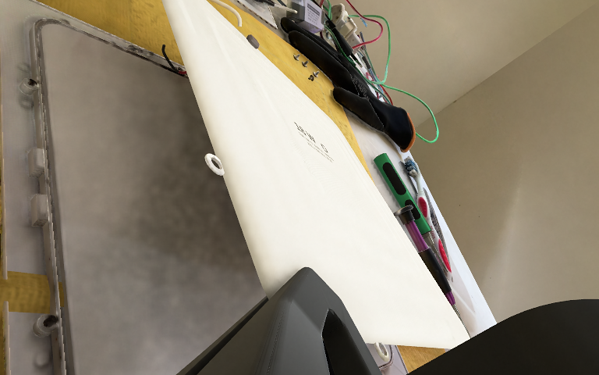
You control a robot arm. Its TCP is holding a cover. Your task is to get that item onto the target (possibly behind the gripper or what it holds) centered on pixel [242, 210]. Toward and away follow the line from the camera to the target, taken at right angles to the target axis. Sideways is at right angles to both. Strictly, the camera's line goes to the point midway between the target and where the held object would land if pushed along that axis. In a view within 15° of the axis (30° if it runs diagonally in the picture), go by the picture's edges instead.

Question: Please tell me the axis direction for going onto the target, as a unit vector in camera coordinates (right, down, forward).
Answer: [-0.71, 0.52, 0.47]

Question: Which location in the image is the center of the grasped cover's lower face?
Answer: (323, 167)

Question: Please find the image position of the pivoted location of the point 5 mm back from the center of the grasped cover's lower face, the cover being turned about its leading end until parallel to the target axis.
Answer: (330, 161)

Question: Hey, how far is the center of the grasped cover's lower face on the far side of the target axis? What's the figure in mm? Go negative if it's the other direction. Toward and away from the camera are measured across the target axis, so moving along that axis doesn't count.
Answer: 16.7

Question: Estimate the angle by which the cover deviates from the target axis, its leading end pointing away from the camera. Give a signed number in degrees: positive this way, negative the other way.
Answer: -12

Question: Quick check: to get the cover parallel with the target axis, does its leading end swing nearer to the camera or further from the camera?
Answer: further

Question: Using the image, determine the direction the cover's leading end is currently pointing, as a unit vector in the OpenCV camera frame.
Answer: [-0.76, 0.59, 0.28]

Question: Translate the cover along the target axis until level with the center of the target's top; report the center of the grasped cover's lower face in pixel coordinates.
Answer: (264, 210)

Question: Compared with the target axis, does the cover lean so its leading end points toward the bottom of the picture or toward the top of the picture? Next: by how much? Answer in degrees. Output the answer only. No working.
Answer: down, 1 deg

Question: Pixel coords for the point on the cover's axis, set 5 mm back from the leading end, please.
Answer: (330, 161)

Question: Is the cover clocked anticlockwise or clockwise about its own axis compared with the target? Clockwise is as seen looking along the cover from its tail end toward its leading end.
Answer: clockwise

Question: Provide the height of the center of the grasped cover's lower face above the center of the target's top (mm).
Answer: 45.8 mm

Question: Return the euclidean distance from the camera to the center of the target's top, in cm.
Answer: 22.4 cm

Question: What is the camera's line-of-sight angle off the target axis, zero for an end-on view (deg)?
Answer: 53 deg
